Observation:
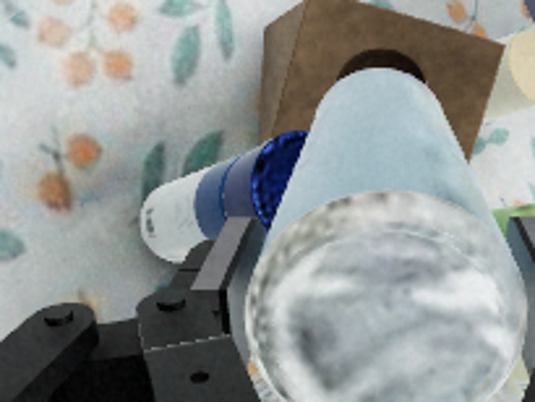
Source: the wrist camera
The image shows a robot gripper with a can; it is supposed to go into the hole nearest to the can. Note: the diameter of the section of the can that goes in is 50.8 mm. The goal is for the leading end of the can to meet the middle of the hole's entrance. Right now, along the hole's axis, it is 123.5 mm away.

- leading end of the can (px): (379, 133)
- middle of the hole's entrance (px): (380, 96)
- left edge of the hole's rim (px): (332, 96)
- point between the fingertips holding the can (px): (385, 263)
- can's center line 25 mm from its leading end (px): (380, 151)
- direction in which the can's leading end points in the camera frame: [-0.01, -0.35, 0.94]
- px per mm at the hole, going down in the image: 1.8
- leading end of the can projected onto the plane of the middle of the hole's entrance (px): (379, 95)
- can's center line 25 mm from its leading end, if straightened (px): (379, 145)
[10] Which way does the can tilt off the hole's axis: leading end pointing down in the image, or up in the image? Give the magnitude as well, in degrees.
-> 5° up
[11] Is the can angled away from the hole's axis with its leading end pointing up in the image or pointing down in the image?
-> up
